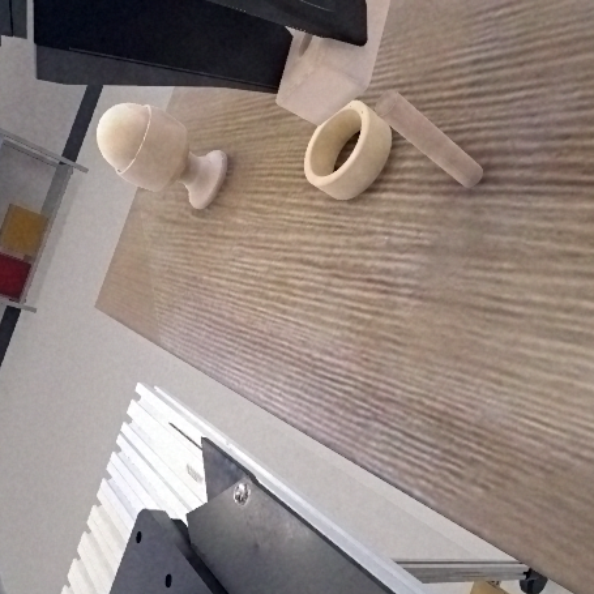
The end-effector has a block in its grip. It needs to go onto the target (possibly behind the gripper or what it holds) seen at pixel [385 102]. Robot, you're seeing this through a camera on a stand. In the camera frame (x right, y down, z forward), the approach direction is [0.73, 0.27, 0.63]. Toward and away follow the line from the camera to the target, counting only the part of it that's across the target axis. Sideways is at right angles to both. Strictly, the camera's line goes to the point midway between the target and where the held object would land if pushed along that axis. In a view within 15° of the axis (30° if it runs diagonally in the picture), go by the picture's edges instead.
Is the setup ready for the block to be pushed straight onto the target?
Not yet. Swing the block's back end 9 deg toward the top of the picture and 11 deg to the near side, pivoting on its leading end. Shift the block 1.5 mm toward the bottom of the picture and 5.0 mm to the near side. Then push it straight on.
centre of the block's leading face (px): (352, 66)
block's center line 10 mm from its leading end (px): (323, 49)
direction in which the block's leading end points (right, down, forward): [0.86, 0.28, 0.42]
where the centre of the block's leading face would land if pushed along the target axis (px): (381, 91)
